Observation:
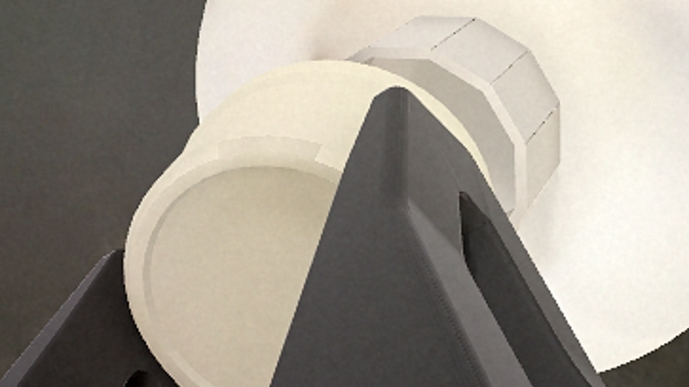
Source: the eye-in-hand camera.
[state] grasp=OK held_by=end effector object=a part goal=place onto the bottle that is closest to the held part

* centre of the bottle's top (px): [404, 169]
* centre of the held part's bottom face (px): [338, 207]
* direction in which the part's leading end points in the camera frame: [0.21, -0.29, 0.93]
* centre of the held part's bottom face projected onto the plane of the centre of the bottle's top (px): [347, 199]
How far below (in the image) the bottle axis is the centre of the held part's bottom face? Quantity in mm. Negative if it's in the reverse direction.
5
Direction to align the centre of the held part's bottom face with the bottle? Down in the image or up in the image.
up
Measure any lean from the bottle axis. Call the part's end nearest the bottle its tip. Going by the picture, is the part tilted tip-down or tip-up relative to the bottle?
tip-up
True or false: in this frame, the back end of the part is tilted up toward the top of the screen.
False
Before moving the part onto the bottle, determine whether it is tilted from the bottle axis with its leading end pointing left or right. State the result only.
left
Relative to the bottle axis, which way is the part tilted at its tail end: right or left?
right
